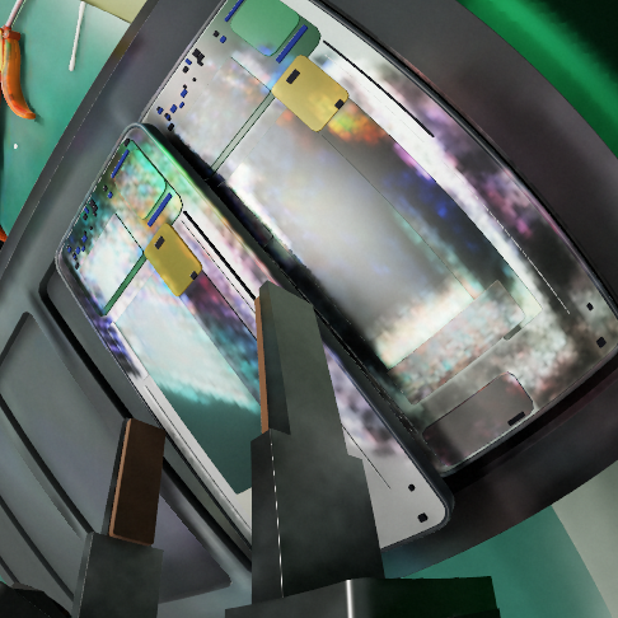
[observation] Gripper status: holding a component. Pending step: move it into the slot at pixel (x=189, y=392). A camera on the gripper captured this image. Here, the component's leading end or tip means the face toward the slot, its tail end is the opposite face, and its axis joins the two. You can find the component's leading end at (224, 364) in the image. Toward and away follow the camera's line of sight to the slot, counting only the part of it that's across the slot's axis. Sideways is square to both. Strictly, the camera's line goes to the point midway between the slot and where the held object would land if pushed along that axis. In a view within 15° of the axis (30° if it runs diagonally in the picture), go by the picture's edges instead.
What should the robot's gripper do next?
Swing the component's tail end 3° toward the bottom of the picture and 4° toward the viewer, pivoting on its leading end. Move the component 1.6 mm toward the bottom of the picture and 28.7 mm away from the viewer. Then slide it straight in.

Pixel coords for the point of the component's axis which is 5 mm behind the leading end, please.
(216, 369)

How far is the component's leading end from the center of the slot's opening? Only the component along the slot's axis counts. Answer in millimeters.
9.3 mm

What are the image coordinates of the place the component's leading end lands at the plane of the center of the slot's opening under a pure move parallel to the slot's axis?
(237, 355)

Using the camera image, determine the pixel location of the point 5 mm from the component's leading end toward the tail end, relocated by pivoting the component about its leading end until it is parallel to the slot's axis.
(217, 369)

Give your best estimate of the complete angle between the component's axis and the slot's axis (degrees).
5
